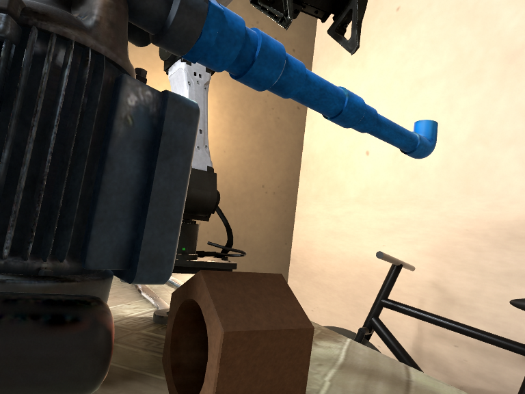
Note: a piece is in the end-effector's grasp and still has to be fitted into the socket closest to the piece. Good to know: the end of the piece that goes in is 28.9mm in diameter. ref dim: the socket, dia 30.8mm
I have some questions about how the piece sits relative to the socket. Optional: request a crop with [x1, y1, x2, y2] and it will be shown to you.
[0, 84, 310, 394]
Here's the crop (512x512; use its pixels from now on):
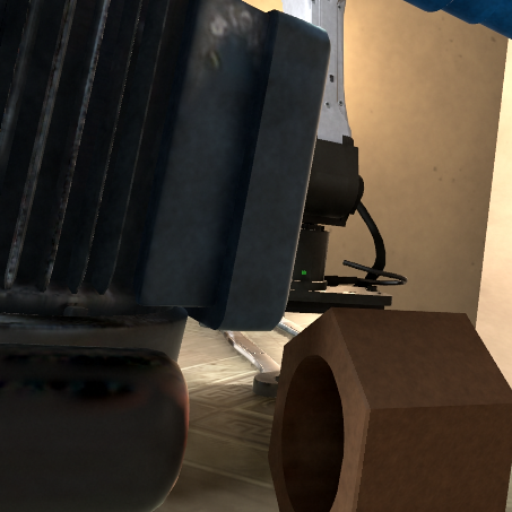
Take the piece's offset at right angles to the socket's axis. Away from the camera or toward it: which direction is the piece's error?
Away from the camera.
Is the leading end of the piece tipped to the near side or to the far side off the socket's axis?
far side
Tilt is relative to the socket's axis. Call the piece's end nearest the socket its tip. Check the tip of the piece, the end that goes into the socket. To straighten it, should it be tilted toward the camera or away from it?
Toward the camera
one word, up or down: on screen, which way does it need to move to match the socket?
down
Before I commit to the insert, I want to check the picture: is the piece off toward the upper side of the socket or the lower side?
It's off toward the upper side in the picture.
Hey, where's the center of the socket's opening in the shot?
(309, 436)
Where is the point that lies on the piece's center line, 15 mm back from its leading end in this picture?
(84, 432)
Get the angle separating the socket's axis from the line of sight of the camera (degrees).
68.0
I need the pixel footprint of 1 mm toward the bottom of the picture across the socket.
5.6
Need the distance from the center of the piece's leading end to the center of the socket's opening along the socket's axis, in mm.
23.3
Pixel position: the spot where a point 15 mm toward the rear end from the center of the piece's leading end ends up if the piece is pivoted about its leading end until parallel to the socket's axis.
(83, 435)
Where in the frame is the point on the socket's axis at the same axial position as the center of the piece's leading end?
(182, 444)
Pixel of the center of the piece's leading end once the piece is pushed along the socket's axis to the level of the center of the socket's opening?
(298, 424)
